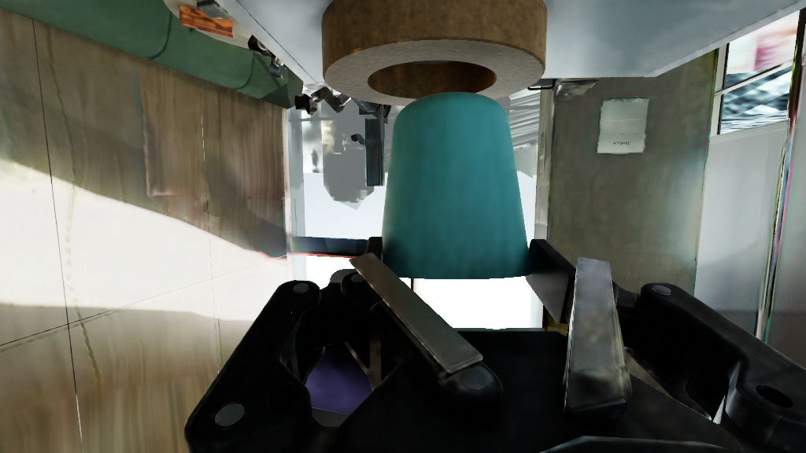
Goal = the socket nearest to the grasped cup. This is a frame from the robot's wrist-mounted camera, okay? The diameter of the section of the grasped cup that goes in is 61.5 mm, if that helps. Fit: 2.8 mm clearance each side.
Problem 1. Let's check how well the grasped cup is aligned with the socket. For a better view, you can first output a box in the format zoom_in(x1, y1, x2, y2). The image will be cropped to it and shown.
zoom_in(270, 0, 620, 350)
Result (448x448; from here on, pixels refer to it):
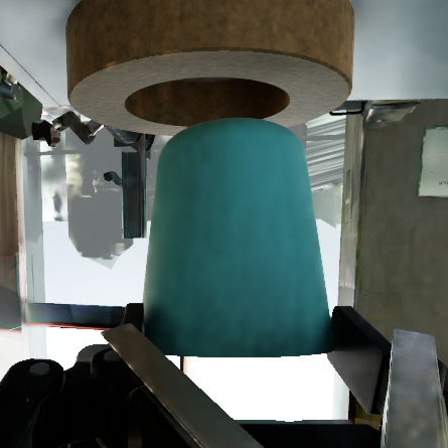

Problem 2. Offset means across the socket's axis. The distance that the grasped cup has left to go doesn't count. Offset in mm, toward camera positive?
3.2 mm

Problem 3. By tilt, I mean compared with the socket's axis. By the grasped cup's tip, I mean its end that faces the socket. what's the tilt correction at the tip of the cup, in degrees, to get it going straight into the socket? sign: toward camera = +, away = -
+9.4°

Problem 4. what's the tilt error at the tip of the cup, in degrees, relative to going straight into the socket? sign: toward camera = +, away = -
-9.4°

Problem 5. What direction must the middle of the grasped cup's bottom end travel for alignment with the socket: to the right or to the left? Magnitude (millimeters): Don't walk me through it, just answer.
Left, 9.7 mm

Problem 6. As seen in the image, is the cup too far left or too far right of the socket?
Too far right

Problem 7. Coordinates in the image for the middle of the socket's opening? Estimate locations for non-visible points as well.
(206, 106)

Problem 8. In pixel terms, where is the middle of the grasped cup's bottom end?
(229, 139)

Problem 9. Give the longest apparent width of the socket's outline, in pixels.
166 px

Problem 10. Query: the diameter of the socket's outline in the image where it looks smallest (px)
49 px

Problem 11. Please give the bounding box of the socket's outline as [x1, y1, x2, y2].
[124, 77, 290, 126]

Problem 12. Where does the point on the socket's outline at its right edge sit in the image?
(289, 103)

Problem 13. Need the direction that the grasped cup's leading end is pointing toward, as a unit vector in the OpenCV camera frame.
[-0.01, -1.00, 0.05]

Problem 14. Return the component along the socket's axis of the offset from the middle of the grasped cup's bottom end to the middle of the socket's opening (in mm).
14.3 mm

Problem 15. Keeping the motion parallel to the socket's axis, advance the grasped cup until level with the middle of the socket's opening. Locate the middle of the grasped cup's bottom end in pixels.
(230, 103)
